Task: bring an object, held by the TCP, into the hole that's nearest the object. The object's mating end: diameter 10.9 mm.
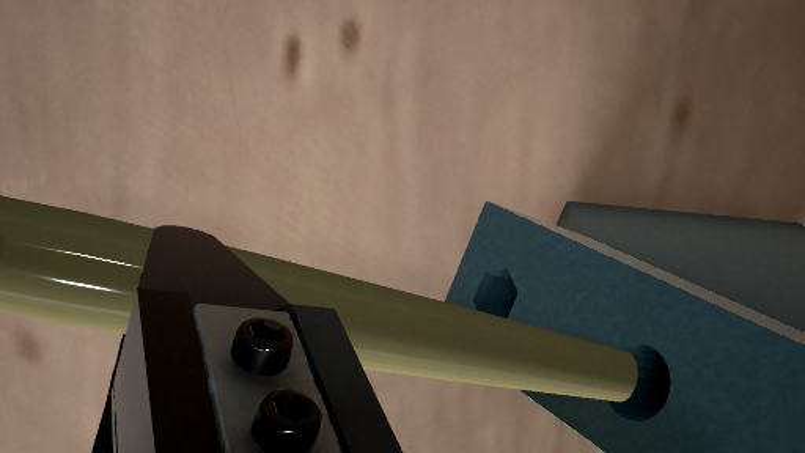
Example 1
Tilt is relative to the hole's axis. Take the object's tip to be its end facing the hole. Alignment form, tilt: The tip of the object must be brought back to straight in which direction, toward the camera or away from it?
The tip must be brought back 19° away from the camera.

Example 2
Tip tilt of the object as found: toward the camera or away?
As found, the tip is tilted 19° toward the camera.

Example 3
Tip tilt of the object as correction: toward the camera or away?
As correction, the tip should be tilted 19° away from the camera.

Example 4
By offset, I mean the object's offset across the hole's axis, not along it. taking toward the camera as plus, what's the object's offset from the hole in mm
-1.9 mm
